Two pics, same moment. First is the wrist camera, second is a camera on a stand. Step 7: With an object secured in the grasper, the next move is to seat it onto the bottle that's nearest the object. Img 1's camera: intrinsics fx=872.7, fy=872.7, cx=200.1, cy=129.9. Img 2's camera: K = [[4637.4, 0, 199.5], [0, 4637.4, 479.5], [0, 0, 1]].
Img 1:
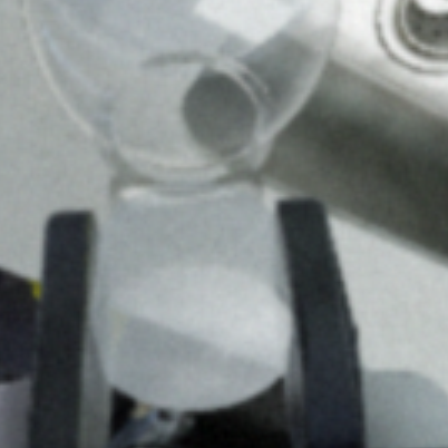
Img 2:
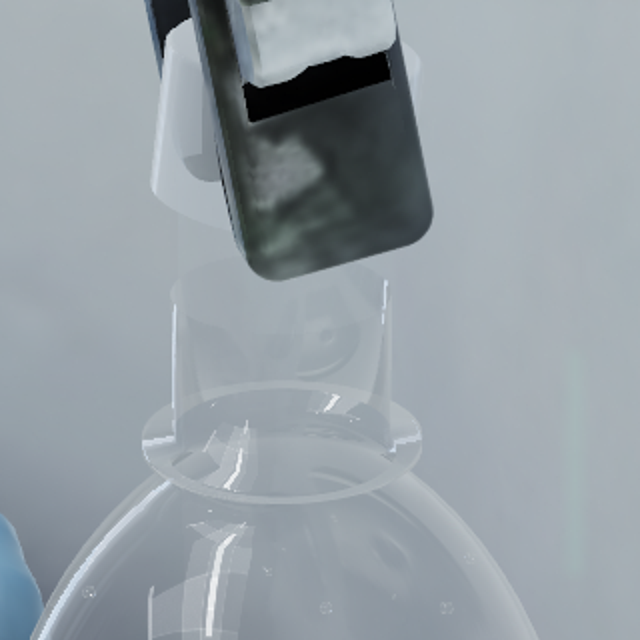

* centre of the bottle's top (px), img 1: [184, 132]
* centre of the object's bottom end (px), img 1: [191, 257]
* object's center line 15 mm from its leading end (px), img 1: [193, 328]
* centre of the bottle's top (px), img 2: [281, 430]
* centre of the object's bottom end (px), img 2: [278, 195]
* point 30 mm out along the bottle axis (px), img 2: [280, 191]
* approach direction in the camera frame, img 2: [0.01, 0.91, 0.41]
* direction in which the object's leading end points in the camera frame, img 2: [-0.11, 0.91, 0.39]
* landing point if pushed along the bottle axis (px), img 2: [280, 432]
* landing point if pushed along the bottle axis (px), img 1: [187, 133]

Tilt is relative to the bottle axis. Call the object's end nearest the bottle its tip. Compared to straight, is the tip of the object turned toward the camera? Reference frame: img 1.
No

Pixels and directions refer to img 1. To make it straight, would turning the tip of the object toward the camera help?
Yes
